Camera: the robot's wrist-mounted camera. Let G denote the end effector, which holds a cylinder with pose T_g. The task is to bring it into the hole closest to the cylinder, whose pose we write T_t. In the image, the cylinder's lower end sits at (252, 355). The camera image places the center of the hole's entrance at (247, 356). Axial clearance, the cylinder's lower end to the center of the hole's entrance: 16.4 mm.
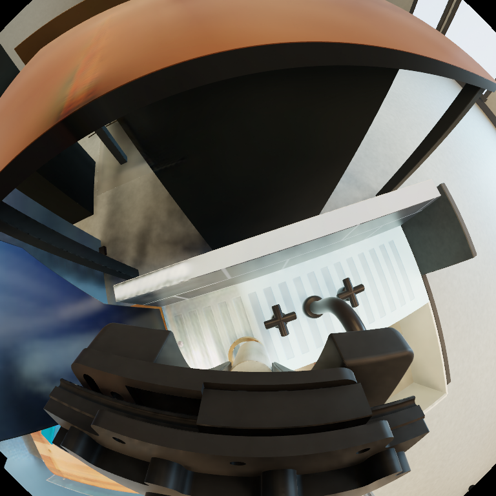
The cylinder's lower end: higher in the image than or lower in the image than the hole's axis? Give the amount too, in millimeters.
Higher, 4 mm
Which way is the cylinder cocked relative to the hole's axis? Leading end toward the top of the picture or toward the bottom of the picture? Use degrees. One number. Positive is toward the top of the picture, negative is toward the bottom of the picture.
+1
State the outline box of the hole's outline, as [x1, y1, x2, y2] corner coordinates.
[231, 341, 262, 370]
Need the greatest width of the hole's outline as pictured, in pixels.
31 px
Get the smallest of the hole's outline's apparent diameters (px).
29 px
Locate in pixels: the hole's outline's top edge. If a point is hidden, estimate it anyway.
(247, 341)
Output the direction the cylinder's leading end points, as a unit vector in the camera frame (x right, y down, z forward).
[0.02, 0.27, 0.96]
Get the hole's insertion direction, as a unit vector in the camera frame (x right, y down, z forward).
[0.03, 0.28, 0.96]
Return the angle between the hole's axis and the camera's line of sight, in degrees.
11°
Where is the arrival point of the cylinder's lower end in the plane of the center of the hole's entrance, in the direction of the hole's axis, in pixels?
(252, 352)
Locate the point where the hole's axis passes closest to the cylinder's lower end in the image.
(246, 359)
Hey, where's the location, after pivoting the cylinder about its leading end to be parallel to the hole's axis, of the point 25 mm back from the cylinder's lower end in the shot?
(251, 360)
